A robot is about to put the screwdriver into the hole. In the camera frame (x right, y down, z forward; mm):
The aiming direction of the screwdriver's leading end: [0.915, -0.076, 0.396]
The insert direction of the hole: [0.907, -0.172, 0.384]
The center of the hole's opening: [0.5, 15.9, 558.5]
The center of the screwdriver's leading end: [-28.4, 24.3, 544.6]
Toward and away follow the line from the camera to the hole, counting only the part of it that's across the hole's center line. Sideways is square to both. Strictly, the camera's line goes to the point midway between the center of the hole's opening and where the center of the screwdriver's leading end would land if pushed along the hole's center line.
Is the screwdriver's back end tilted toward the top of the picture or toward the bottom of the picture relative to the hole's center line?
up

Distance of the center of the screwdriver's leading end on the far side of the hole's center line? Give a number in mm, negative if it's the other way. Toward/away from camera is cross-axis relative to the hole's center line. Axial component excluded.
-1

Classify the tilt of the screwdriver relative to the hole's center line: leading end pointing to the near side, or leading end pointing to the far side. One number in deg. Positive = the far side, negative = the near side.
1

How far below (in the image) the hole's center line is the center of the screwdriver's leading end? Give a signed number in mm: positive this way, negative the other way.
3
